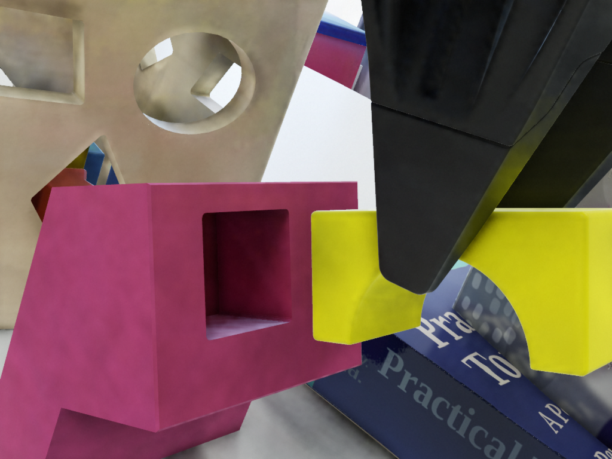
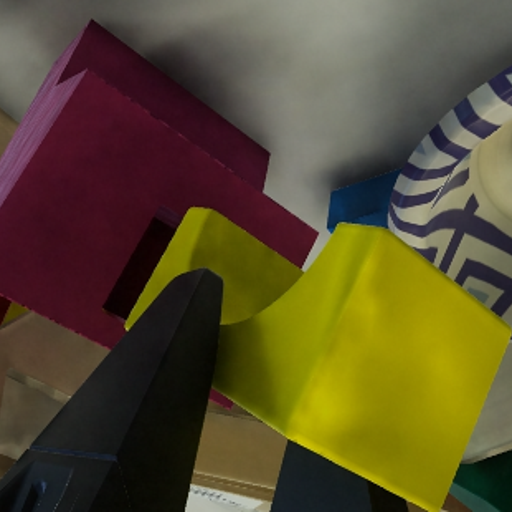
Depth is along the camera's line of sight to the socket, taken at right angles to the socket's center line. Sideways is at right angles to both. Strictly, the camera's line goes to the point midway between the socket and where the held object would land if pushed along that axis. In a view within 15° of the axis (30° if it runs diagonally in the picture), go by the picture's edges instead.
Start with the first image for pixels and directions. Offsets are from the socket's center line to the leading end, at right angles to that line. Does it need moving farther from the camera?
No.
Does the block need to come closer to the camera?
Yes.
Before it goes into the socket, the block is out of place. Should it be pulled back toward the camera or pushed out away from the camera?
Pulled back
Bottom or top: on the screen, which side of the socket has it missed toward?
top
